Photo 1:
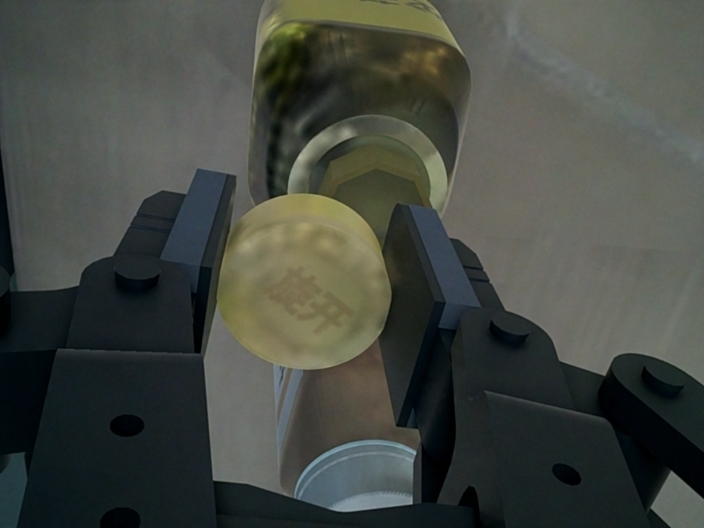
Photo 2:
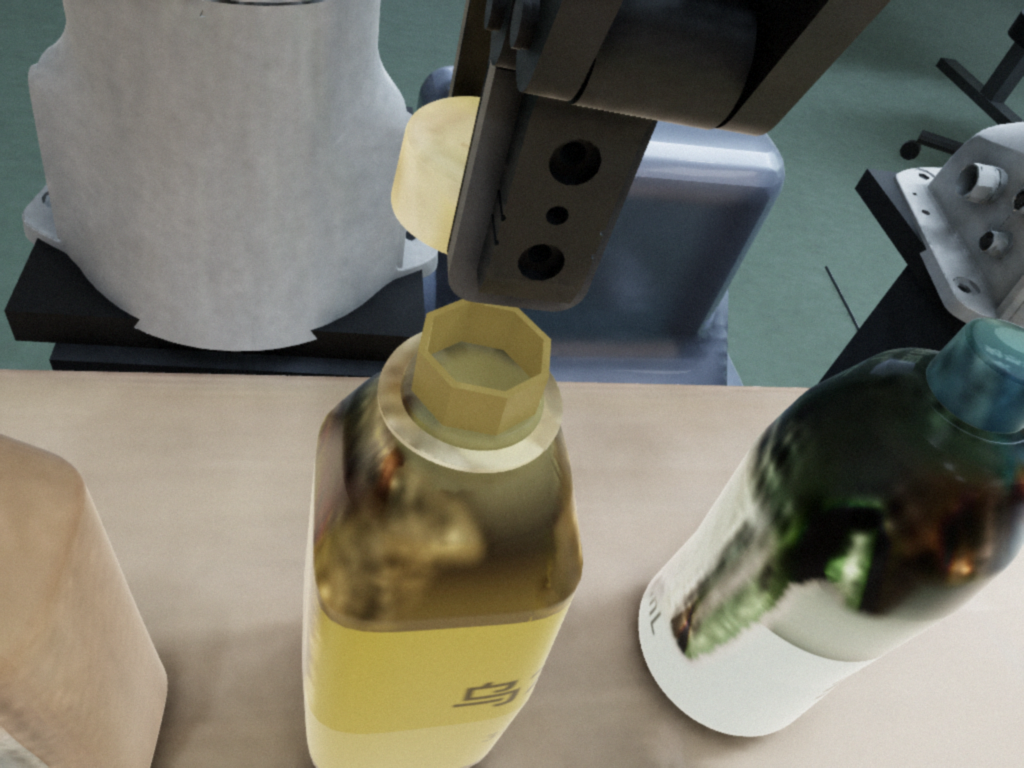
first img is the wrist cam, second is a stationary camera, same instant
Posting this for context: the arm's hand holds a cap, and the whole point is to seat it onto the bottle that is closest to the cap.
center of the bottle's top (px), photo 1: (376, 218)
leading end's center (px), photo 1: (302, 264)
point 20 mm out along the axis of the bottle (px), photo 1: (387, 265)
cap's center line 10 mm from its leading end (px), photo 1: (301, 291)
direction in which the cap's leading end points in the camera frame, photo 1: [-0.05, -0.46, 0.88]
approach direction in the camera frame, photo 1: [-0.07, -0.49, 0.87]
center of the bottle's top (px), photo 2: (486, 344)
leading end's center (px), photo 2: (475, 212)
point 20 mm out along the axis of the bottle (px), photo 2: (509, 256)
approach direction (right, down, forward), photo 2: [-0.21, 0.66, 0.72]
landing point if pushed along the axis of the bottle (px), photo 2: (459, 285)
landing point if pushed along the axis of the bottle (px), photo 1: (301, 224)
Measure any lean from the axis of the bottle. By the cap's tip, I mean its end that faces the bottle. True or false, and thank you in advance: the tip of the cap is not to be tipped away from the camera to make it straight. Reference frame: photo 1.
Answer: True
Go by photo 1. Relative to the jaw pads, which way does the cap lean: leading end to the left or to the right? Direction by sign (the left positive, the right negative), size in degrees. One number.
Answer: -1
